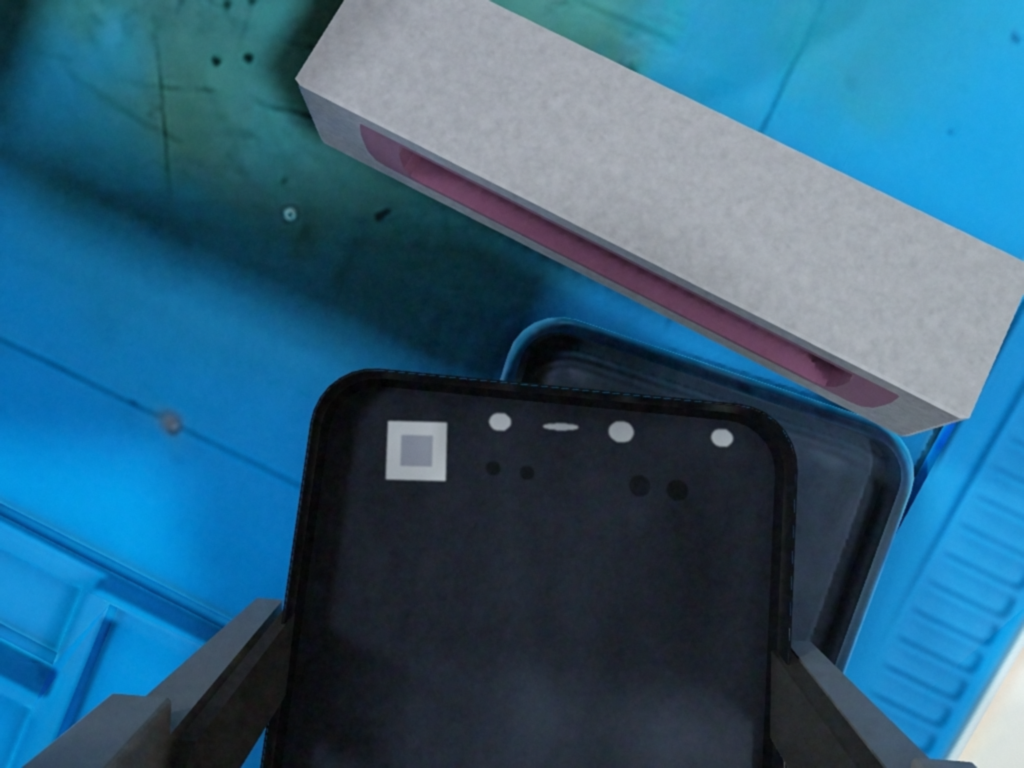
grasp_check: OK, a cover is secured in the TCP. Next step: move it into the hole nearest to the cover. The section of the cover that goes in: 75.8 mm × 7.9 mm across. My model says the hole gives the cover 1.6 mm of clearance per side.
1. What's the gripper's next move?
Tilt the cover's back end 22° left, pivoting on its leading end. Move the cover 3.7 mm toward the camera. Then guide it straight in.
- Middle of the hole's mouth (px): (617, 269)
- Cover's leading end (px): (557, 387)
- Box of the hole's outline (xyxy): [397, 144, 858, 390]
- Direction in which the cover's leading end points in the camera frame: [0.10, -0.98, 0.20]
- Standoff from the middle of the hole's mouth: 20.7 mm
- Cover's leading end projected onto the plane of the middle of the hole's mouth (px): (616, 277)
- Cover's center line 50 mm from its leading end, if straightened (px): (404, 677)
